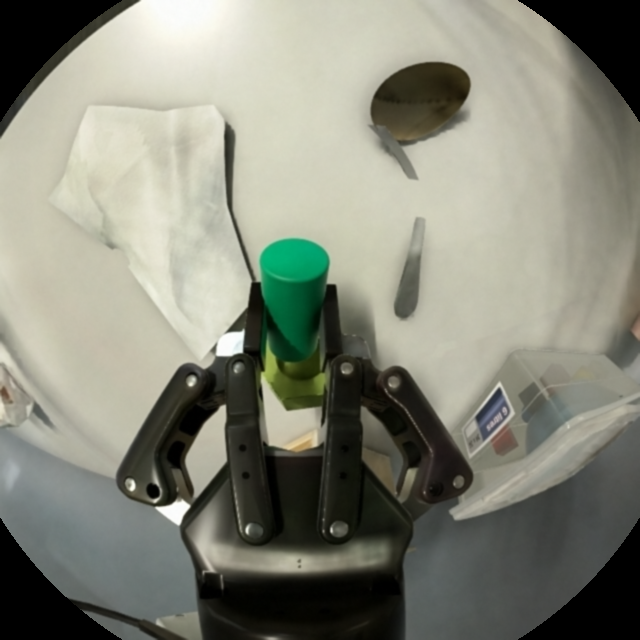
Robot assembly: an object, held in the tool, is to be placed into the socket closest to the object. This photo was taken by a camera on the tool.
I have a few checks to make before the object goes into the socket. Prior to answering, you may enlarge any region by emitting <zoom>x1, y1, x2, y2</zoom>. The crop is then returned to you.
<zoom>220, 230, 420, 430</zoom>
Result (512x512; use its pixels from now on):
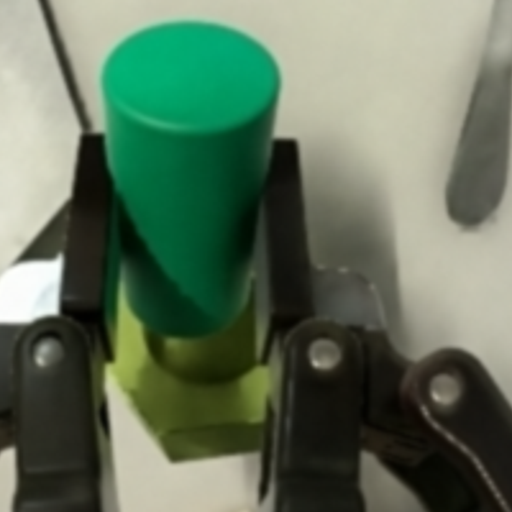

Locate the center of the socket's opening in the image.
(208, 321)

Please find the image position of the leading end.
(185, 286)

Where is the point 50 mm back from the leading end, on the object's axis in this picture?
(189, 121)

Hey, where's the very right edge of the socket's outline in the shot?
(275, 310)

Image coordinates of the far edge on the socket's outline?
(198, 264)

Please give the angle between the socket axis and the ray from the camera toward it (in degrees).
26°

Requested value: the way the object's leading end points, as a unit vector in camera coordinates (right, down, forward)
[-0.09, 0.62, 0.78]

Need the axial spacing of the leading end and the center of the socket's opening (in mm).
15.4 mm

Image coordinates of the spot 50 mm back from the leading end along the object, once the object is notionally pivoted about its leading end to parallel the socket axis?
(159, 138)

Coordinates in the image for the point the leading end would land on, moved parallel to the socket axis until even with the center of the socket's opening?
(191, 316)

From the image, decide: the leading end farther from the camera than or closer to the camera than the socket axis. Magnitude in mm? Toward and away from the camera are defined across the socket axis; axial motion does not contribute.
farther, 2.2 mm

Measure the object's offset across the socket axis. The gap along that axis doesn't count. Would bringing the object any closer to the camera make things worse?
No

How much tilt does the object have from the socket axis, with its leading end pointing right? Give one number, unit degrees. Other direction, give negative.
-6

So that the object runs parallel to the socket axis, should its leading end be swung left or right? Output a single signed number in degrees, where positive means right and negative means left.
6

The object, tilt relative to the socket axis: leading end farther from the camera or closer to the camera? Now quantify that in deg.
closer, 4°

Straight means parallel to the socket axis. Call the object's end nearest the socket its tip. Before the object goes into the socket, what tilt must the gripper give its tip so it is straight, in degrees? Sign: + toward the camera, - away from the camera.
-4°

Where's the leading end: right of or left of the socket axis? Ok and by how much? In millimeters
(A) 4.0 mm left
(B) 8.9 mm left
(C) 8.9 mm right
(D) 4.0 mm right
A

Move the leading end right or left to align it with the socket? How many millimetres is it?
right, 4.0 mm

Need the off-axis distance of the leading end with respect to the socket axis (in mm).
4.6 mm
